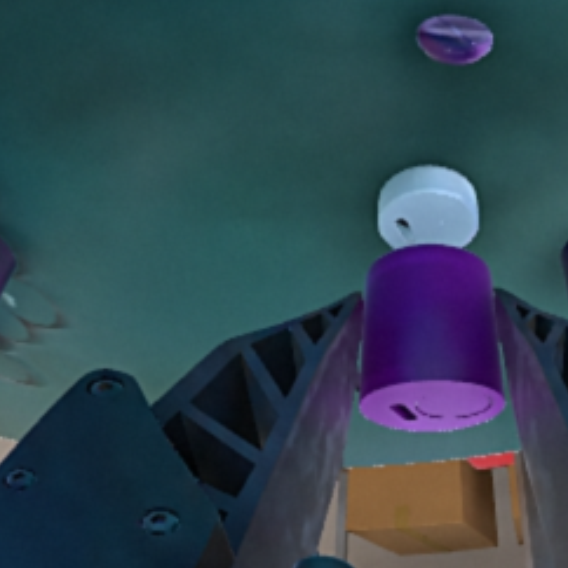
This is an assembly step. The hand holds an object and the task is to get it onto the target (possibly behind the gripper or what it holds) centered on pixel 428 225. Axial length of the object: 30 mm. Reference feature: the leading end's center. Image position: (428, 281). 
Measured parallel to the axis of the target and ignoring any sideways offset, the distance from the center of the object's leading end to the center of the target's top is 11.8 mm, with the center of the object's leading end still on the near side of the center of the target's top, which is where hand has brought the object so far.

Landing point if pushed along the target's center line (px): (427, 241)
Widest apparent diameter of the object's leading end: 126 px
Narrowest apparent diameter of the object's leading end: 70 px
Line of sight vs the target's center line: 47°

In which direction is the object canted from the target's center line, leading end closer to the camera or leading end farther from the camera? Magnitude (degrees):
4° closer

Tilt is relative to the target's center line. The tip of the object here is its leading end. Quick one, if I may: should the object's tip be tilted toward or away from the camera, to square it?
Away

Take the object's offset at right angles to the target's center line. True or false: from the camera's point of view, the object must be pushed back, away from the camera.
False
